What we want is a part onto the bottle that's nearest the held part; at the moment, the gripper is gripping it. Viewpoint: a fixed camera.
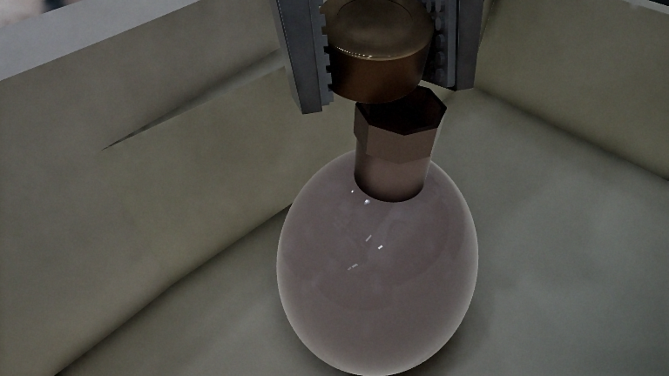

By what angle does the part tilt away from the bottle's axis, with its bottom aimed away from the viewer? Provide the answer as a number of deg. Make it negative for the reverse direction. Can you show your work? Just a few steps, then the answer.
Bottom at (369, 67)
10 mm back along its center line: (372, 35)
If it were straight, that would be at (372, 31)
The difference has a component of 2.6 px toward the viewer
At about 1.9 px/mm, that's 2.6 / 1.9 = 1.4 mm
Its upper end leans asin(1.4 / 10) = 8° that way, so its bottom points away from the viewer
Final answer: 8
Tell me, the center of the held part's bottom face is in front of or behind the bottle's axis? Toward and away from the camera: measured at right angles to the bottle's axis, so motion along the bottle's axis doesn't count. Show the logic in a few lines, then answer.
Bottom at (369, 67), bottle at (401, 105)
Gap along the axis ≈ 4.1 mm
Pushed straight on, it lands at (367, 80)
Its miss has a component of 21.9 px away from the viewer
Scale that way ≈ 2.12 px/mm
Offset = 21.9 / 2.12 = 10.3 mm
Final answer: behind
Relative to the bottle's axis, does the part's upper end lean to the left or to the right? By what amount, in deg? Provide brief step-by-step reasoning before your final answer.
Bottom at (369, 67)
10 mm back along its center line: (372, 35)
If it were straight, that would be at (372, 31)
The difference has a component of 1.2 px to the right
At about 3.94 px/mm, that's 1.2 / 3.94 = 0.3 mm
Its upper end leans asin(0.3 / 10) = 2° that way, so its bottom points to the left
Final answer: right, 2°
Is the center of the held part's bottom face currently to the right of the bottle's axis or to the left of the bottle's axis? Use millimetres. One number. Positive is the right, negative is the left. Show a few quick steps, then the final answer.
Bottom at (369, 67), bottle at (401, 105)
Gap along the axis ≈ 4.1 mm
Pushed straight on, it lands at (367, 80)
Its miss has a component of 36.3 px to the left
Scale that way ≈ 3.69 px/mm
Offset = 36.3 / 3.69 = 9.8 mm
Final answer: -9.8
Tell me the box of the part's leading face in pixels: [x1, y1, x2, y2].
[316, 34, 422, 104]
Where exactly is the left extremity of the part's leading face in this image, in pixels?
(316, 60)
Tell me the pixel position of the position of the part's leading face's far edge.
(374, 34)
